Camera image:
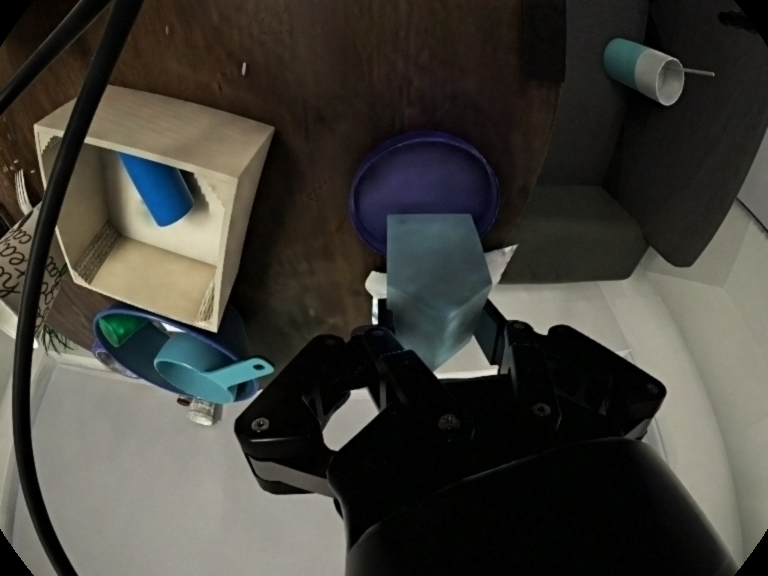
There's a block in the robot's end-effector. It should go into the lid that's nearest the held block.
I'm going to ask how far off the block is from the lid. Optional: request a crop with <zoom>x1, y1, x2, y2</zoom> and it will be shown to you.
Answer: <zoom>220, 110, 550, 440</zoom>
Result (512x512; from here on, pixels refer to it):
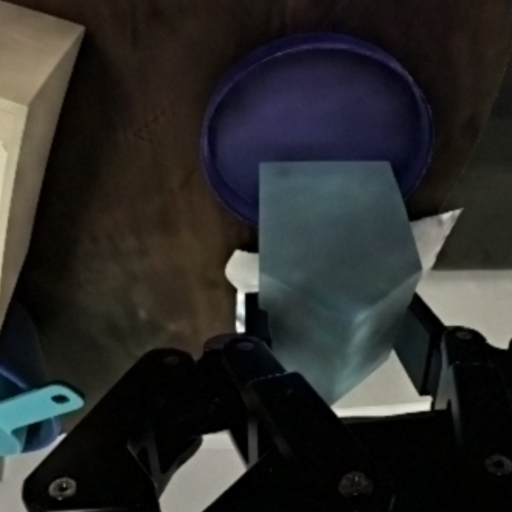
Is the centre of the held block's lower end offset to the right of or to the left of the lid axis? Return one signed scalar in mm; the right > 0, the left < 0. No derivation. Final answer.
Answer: -4.6
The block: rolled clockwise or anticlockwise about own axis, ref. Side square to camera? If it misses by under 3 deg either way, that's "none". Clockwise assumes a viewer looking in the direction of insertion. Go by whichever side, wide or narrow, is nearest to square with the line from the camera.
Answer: clockwise
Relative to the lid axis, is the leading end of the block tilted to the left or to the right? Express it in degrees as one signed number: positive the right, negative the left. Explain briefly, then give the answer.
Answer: Leading end at x=319, y=210
50 mm back along its center line: x=337, y=311
If it were straight, that would be at x=337, y=311
The difference has a component of 0.2 px to the left
At about 3.01 px/mm, that's 0.2 / 3.01 = 0.1 mm
Its back end leans asin(0.1 / 50) = 0° that way
Answer: 0
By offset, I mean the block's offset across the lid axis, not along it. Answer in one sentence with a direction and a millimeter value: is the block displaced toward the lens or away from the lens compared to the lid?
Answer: It is displaced 17.7 mm away from the lens.
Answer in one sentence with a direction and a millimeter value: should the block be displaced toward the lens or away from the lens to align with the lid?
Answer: It should be displaced 17.7 mm toward the lens.
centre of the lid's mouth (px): x=320, y=154
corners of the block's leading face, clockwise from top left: x=258, y=159, x=389, y=160, x=368, y=252, x=258, y=255
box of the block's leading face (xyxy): [258, 159, 389, 255]
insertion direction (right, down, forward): [-0.03, -0.76, 0.65]
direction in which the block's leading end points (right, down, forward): [-0.03, -0.76, 0.65]
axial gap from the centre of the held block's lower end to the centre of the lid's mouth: 12.8 mm
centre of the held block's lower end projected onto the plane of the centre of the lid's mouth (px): x=315, y=190
